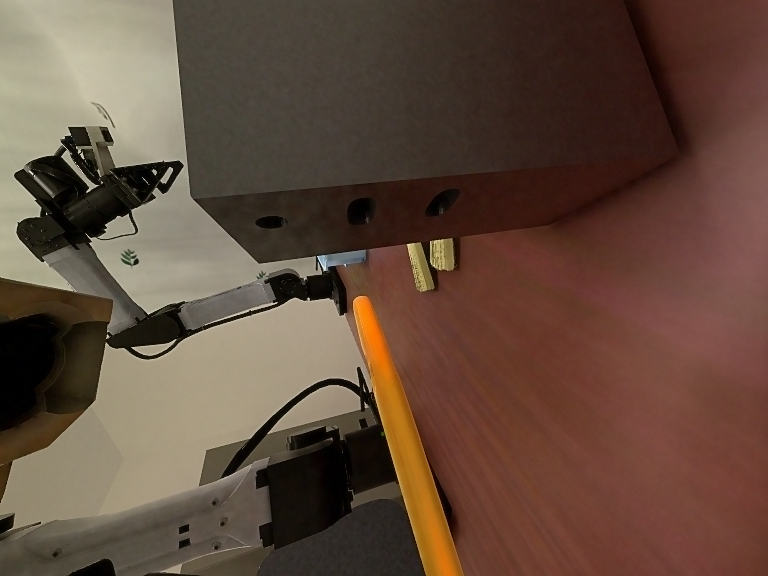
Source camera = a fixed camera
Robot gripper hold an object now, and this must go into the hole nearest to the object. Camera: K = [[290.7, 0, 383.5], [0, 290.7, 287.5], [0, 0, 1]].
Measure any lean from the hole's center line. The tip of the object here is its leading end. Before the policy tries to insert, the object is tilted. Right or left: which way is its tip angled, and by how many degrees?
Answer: Left, 7.0 degrees
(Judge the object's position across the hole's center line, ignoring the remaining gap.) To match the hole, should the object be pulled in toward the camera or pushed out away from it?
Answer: Pushed out
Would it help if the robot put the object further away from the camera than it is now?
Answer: Yes
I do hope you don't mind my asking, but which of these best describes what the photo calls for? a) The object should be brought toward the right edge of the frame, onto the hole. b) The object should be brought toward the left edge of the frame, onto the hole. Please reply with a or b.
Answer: a
